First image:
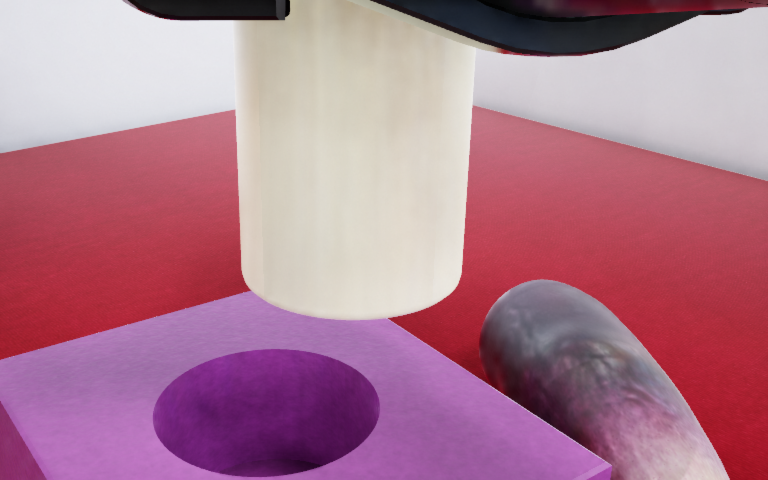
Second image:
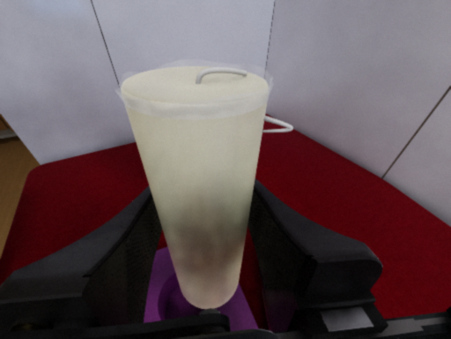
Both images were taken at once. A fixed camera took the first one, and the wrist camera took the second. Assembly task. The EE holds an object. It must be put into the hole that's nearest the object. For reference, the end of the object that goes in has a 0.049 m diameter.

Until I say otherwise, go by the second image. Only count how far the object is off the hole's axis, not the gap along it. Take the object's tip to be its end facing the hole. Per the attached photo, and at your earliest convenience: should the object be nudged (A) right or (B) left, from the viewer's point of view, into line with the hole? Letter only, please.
B
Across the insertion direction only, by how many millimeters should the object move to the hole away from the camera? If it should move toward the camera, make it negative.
-1 mm
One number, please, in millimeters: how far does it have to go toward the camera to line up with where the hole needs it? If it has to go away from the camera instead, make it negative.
+1 mm
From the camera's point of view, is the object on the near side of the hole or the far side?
The far side.
